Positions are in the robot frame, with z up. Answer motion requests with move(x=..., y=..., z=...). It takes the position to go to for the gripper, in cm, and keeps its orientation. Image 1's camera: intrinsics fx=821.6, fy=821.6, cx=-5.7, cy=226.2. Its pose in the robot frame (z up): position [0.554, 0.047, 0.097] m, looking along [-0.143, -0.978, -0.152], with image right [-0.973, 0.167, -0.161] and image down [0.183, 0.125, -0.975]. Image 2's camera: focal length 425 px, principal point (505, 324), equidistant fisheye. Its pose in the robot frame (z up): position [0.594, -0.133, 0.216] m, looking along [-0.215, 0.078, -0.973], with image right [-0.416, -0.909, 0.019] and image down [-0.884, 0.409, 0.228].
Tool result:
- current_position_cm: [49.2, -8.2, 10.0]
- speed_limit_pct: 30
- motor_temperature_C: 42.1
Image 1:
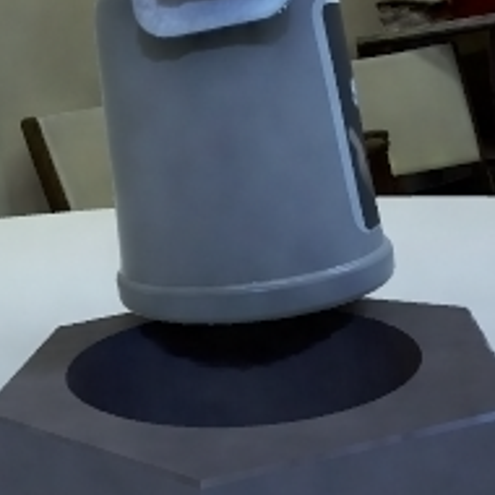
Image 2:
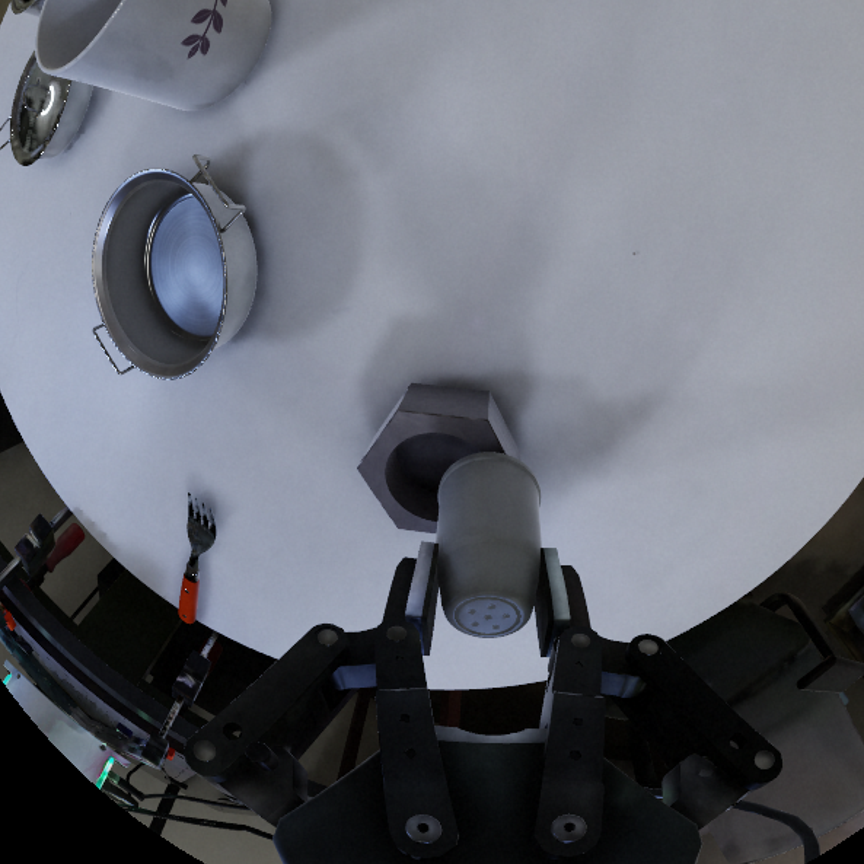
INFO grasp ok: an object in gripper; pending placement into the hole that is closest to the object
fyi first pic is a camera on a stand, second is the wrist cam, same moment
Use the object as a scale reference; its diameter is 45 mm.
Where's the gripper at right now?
[49.2, -8.2, 10.0]
